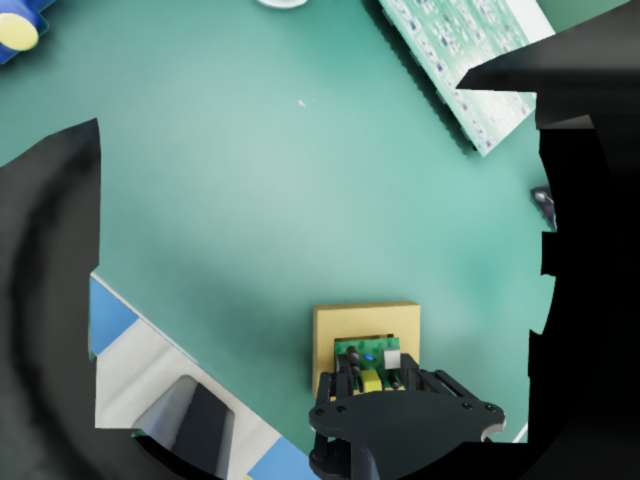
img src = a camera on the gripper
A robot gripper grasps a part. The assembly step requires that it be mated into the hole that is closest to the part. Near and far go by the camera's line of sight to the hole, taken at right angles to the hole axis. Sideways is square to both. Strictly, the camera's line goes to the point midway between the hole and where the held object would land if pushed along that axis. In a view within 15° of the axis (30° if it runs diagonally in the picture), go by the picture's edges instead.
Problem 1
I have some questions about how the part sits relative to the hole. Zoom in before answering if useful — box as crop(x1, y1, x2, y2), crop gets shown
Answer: crop(310, 300, 430, 420)
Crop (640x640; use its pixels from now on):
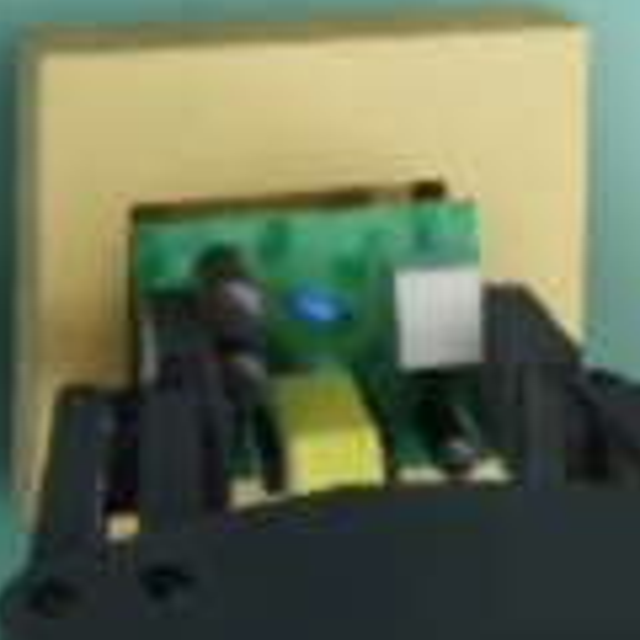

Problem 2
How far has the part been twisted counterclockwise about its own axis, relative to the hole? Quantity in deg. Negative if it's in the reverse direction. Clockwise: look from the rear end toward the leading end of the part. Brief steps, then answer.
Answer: Across its leading end, its midline runs from [138, 352] to [481, 327]
Matched to the hole, that would run from [137, 340] to [482, 339]
So it's rolled about 4° counterclockwise
So: +4

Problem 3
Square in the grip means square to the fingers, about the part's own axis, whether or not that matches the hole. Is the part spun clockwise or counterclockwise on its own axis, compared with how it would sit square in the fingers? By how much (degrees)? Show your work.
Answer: Across its leading end, its midline runs from [138, 352] to [481, 327]
Square in the fingers, that would run from [137, 343] to [482, 336]
So it's rolled about 3° counterclockwise
So: Counterclockwise, 3 degrees

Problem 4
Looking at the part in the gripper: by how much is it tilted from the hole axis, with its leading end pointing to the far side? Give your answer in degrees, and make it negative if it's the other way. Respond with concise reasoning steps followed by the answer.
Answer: If it were straight, the part would be seen about 35° from end-on
It's seen about 26° from end-on
Its rear end leans 35 - 26 = 9° to the near side, so its leading end points to the far side
So: +9

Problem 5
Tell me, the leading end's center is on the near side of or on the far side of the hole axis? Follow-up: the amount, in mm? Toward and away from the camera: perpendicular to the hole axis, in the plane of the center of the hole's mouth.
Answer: Near side, 0.5 mm

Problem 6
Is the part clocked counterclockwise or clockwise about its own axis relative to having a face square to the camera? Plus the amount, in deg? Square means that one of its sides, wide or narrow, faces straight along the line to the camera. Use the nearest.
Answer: Clockwise, 21 degrees

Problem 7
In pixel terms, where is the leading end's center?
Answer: [310, 340]

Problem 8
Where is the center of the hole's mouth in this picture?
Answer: [290, 318]

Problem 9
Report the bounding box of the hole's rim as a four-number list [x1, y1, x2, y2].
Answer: [126, 179, 447, 463]

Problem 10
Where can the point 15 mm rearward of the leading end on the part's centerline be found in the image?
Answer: [334, 392]

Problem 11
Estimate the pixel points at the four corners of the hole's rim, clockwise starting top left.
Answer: [129, 205], [447, 179], [442, 424], [126, 463]

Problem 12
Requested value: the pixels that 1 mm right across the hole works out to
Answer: 7.1

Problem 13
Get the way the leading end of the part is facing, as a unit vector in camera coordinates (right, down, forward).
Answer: [-0.02, 0.02, 1.00]

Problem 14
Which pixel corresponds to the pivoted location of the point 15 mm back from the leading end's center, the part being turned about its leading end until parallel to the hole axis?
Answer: [357, 396]

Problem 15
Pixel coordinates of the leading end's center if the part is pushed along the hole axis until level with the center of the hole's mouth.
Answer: [289, 314]

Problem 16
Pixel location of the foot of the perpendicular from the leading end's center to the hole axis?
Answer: [311, 343]
